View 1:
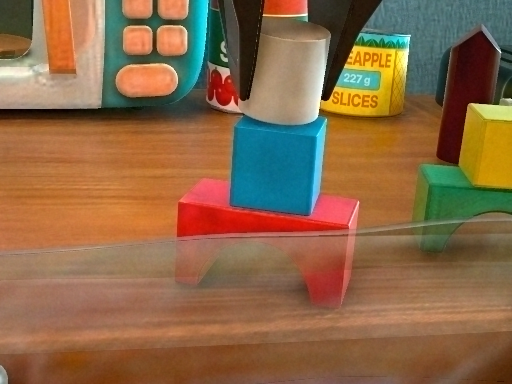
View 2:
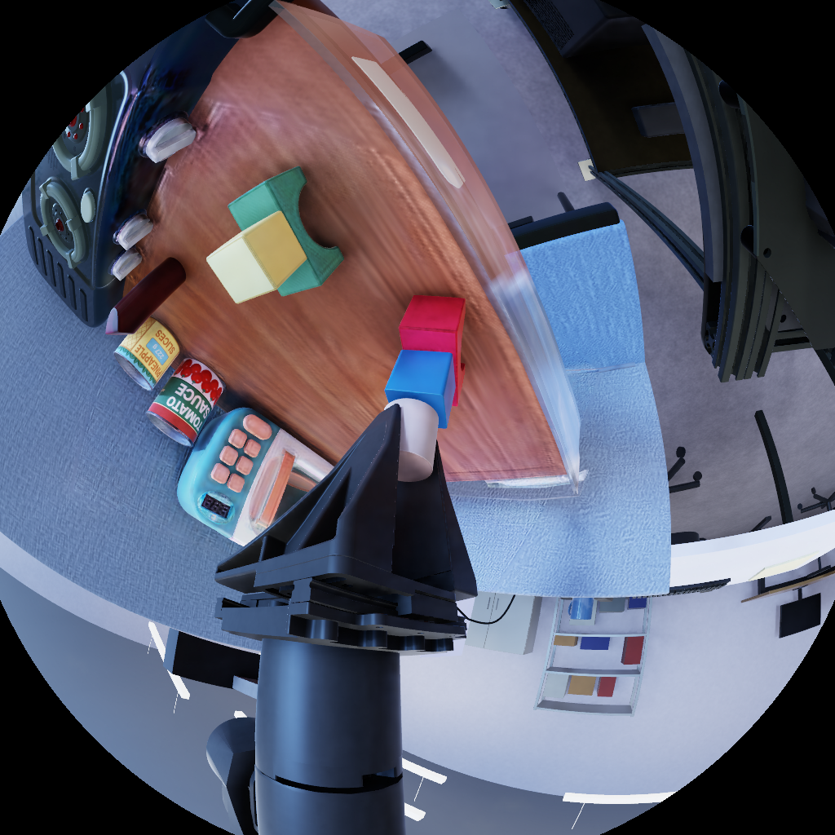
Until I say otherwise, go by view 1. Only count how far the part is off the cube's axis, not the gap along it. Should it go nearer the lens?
Yes
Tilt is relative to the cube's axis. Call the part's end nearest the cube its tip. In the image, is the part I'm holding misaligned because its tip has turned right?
No
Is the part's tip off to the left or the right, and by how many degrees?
The left, 3°
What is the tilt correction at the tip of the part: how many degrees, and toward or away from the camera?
7° toward the camera
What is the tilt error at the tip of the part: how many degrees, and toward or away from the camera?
7° away from the camera
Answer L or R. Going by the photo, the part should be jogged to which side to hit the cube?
R
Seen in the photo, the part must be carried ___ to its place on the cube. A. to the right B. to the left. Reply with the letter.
A
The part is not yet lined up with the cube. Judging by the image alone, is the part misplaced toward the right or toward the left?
Toward the left
